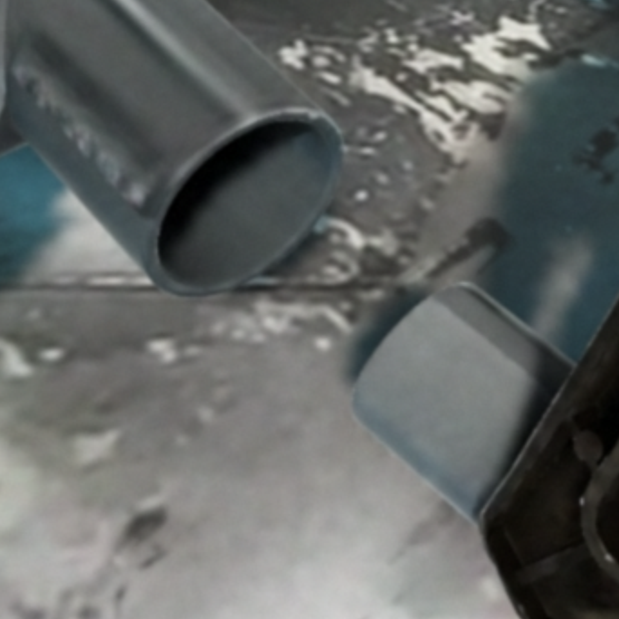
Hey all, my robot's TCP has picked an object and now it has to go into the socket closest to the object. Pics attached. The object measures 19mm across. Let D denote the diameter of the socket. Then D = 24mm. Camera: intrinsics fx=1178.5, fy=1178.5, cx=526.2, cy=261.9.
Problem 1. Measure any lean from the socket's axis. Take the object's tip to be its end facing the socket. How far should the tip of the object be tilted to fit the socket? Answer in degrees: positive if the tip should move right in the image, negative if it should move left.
+5°

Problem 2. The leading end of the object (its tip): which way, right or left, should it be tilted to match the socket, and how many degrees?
Right, 5°

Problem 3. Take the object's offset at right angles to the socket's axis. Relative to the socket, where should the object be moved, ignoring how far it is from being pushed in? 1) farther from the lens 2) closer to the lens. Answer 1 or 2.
1

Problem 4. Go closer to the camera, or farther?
Farther.

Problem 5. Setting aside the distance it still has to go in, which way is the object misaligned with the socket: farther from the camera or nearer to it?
Nearer

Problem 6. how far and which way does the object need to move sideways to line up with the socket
1.9 mm left
